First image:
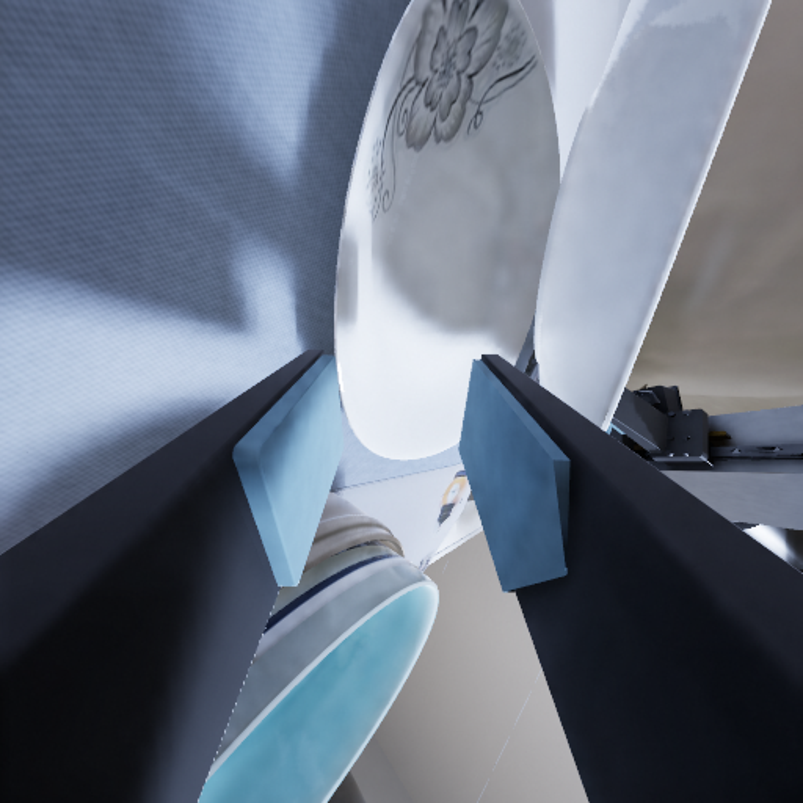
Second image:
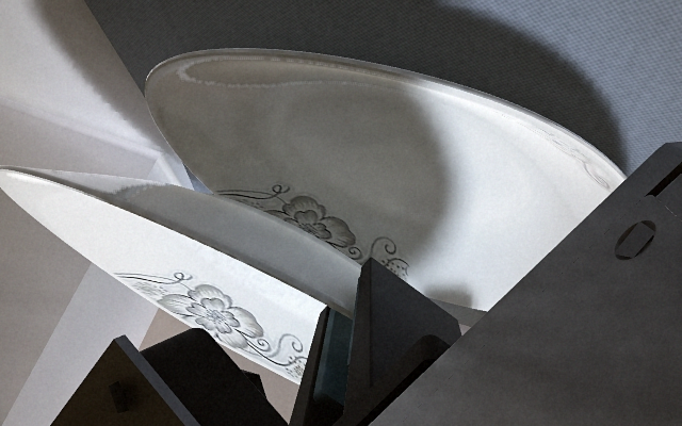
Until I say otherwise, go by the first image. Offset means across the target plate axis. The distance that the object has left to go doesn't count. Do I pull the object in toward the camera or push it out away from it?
Pull it in toward the camera, 13.0 mm.
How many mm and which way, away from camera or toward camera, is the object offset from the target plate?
13.0 mm away from the camera.
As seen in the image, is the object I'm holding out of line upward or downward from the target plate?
upward
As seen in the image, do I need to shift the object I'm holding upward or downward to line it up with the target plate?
downward
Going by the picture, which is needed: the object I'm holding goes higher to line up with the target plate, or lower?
lower
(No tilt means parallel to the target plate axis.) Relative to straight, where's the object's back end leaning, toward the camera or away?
It's leaning away from the camera.
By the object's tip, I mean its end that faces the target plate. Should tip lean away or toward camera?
away
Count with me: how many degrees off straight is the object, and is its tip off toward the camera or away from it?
4 degrees, toward the camera.
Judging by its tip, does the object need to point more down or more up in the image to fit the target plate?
up
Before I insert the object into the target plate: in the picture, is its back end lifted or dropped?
Lifted
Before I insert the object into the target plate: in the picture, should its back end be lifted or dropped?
Dropped
